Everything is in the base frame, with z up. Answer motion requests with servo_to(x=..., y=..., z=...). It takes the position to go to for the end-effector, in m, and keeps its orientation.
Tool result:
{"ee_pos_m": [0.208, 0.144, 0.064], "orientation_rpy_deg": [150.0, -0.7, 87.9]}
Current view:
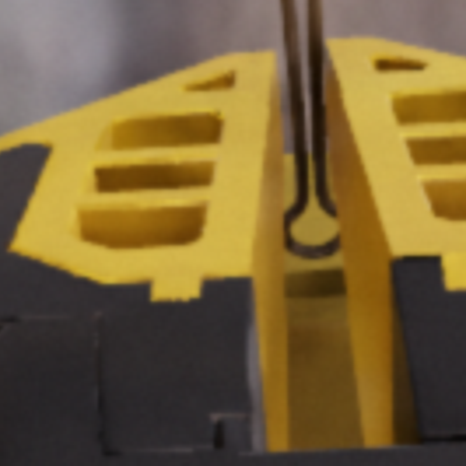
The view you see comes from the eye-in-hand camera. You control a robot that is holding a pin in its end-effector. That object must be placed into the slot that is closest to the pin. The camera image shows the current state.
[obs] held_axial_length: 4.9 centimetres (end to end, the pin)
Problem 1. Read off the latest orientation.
[150.0, -0.7, 87.9]
